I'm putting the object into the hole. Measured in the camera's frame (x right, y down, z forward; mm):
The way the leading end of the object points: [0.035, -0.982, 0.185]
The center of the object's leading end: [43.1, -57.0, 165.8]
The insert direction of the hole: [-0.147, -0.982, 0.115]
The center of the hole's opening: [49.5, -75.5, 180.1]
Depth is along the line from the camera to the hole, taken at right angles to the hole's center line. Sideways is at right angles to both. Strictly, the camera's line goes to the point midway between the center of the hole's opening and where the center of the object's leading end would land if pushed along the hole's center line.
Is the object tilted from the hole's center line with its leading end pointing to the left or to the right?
right

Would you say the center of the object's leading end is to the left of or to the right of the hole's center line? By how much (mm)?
left, 5 mm

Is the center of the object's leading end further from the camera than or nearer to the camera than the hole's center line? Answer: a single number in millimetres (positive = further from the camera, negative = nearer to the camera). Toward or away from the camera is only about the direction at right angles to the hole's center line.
-15

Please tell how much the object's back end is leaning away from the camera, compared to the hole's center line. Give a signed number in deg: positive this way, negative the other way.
-7
